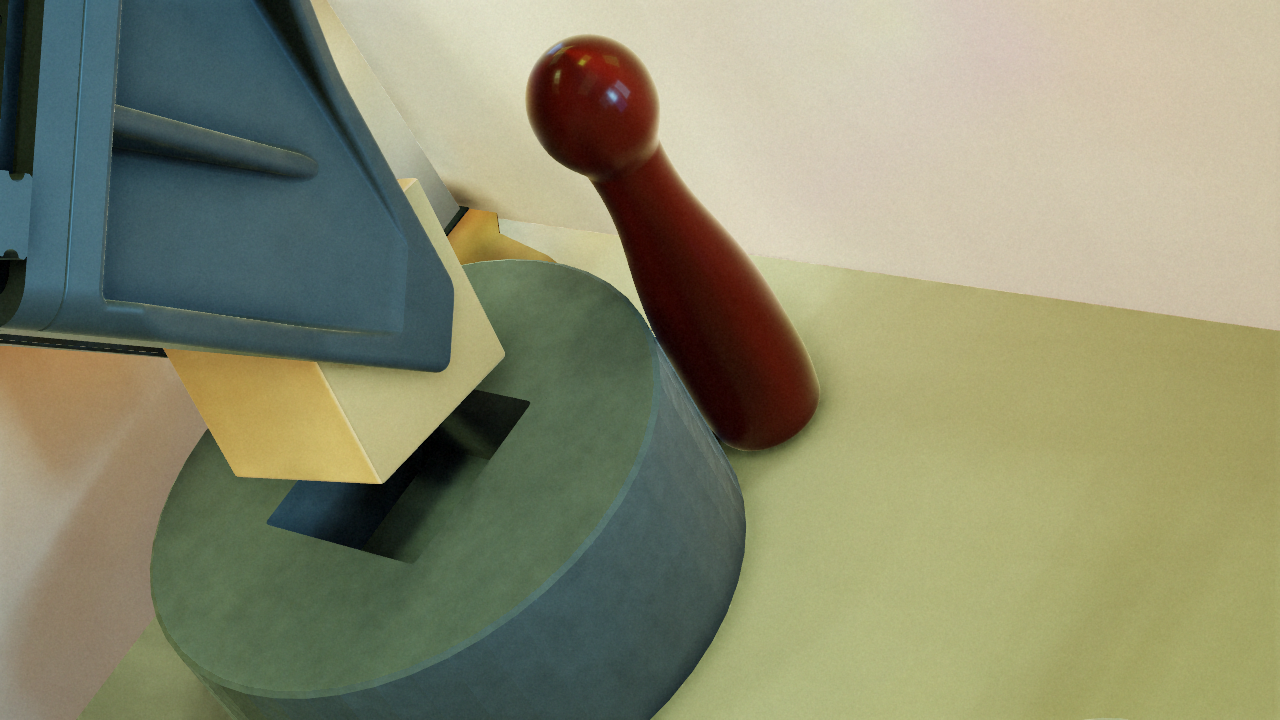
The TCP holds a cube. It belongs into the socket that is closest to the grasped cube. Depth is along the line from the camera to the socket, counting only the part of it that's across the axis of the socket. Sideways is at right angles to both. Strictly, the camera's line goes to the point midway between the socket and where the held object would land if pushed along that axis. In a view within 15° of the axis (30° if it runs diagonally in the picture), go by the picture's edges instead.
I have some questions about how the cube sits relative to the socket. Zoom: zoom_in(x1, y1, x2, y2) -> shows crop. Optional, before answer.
zoom_in(200, 170, 750, 720)
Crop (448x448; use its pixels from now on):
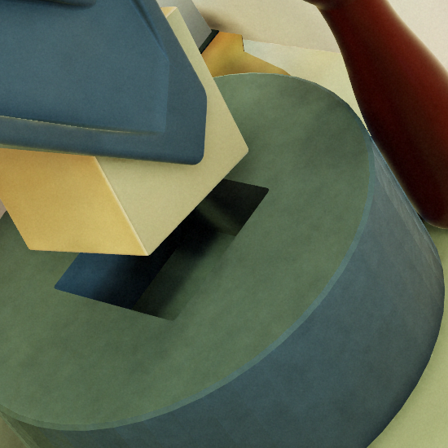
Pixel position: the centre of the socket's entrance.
(160, 238)
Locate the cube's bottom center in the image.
(139, 201)
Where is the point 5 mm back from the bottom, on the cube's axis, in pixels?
(126, 177)
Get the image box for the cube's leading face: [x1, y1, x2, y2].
[28, 149, 251, 257]
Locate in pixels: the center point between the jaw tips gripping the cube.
(131, 123)
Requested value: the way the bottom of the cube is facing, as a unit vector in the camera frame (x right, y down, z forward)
[0.38, 0.81, 0.45]
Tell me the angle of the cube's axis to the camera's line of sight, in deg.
64.9°
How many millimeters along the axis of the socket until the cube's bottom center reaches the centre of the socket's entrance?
11.3 mm
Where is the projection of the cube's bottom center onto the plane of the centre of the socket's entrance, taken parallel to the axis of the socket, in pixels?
(170, 243)
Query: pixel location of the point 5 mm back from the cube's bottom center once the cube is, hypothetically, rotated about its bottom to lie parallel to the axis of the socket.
(125, 181)
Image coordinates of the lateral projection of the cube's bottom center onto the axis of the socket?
(130, 196)
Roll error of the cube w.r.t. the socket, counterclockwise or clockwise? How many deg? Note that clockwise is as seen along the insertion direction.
Counterclockwise, 5.0°
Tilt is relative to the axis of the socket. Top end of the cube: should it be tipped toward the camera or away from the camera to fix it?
toward
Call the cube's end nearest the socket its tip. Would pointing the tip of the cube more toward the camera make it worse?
Yes
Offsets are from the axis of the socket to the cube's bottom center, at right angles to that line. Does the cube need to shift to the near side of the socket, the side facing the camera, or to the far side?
far
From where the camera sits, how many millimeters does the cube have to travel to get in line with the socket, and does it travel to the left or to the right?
0.8 mm, to the left
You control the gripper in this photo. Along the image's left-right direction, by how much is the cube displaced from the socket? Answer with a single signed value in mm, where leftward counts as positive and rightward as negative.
-0.8 mm
